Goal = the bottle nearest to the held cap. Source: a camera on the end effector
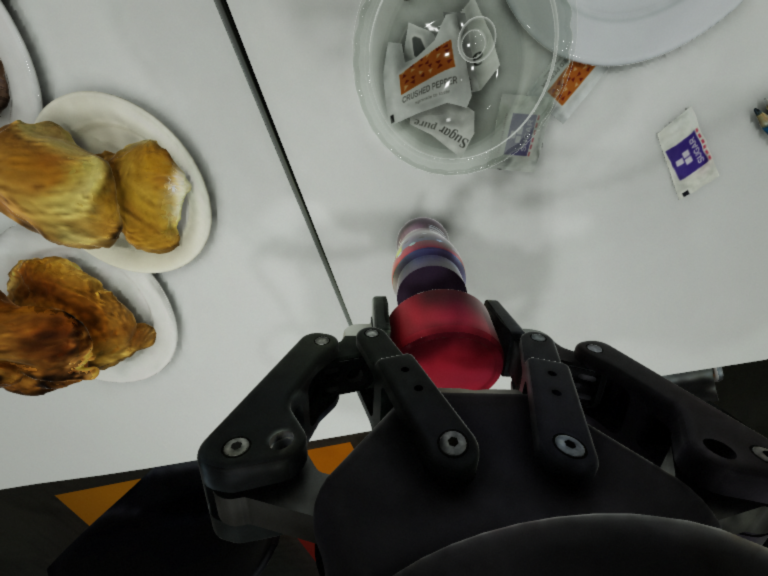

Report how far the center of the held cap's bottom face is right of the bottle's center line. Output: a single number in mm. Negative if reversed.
0
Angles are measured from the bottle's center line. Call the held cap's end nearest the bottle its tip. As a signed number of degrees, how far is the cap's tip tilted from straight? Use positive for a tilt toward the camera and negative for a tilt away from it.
+11°
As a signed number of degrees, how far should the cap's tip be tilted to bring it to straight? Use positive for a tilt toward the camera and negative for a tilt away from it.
-11°
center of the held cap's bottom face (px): [437, 329]
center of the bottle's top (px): [431, 297]
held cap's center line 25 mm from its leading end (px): [443, 368]
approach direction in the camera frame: [0.05, -0.43, 0.90]
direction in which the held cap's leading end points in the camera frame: [0.01, -0.59, 0.80]
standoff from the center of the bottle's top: 35 mm
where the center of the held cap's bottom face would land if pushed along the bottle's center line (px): [431, 297]
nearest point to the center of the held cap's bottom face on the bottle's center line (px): [437, 329]
